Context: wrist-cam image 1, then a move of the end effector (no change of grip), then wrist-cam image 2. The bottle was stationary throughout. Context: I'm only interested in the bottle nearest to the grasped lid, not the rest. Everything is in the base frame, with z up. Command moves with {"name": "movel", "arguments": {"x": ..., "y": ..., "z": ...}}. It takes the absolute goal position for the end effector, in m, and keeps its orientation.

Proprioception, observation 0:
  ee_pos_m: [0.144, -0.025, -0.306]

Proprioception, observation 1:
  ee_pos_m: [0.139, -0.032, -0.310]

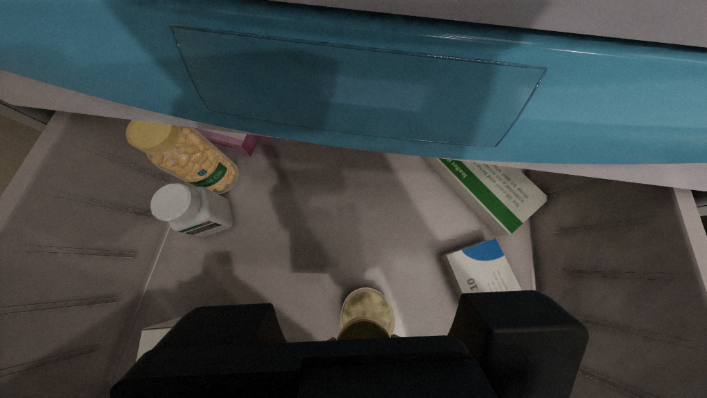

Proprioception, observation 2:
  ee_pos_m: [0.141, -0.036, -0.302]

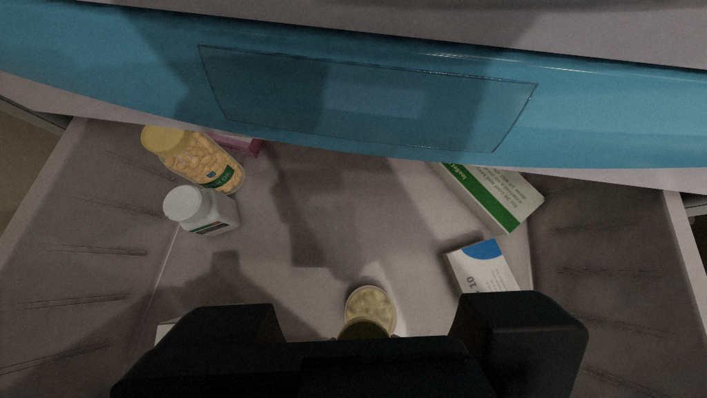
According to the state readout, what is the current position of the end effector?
[0.141, -0.036, -0.302]
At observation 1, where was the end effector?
[0.139, -0.032, -0.310]
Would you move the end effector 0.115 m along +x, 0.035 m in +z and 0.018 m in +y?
{"name": "movel", "arguments": {"x": 0.256, "y": -0.018, "z": -0.267}}
